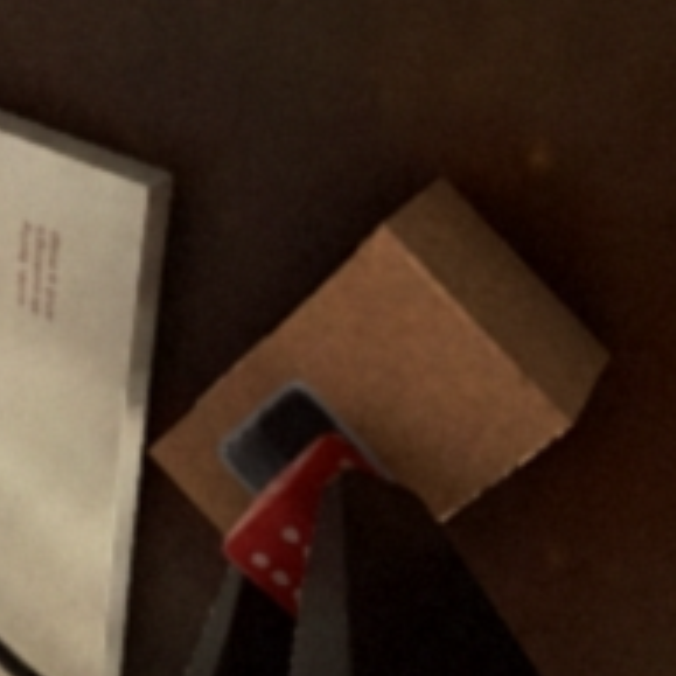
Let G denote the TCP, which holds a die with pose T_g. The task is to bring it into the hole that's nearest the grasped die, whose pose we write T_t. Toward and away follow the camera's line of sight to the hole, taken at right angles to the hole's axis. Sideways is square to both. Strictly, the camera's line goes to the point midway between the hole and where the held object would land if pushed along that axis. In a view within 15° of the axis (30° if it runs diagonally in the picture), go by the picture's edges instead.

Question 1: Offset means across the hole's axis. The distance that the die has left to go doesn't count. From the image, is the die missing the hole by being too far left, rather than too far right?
No
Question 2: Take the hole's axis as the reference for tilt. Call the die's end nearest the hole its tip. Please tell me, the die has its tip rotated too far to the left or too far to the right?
Too far to the left.
